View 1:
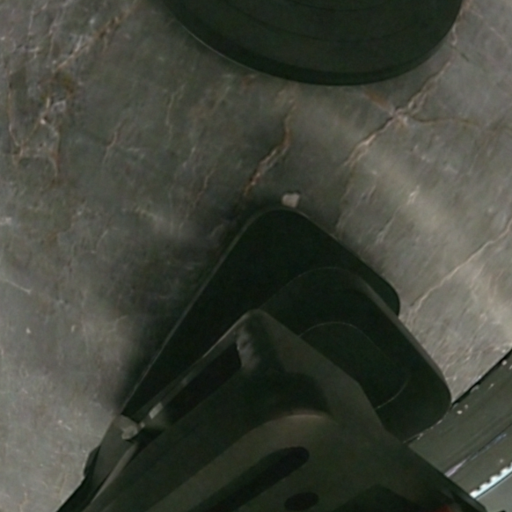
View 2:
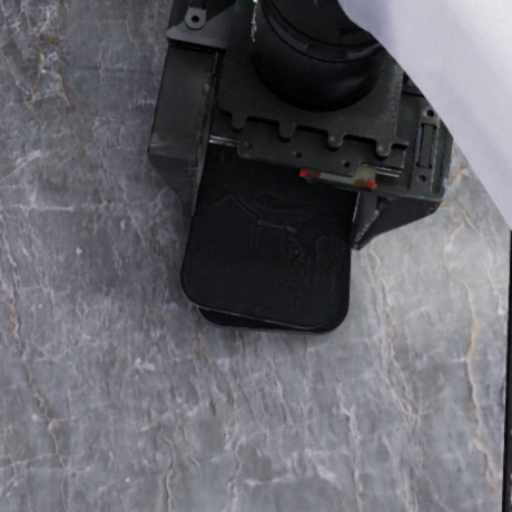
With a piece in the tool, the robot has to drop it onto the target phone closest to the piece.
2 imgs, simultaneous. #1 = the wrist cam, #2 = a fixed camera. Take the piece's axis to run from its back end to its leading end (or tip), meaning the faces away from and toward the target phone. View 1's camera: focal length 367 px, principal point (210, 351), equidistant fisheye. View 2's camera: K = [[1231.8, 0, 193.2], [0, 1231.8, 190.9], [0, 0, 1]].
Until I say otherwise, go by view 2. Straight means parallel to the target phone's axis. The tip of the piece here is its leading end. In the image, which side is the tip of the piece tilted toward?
Left
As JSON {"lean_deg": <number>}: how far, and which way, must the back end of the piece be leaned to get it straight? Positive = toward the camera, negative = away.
{"lean_deg": -8}
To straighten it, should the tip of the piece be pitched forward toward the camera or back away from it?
The tip should be pitched forward toward the camera.
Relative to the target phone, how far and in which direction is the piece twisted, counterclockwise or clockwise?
It's twisted 7° clockwise.
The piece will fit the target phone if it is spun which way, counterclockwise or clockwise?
counterclockwise
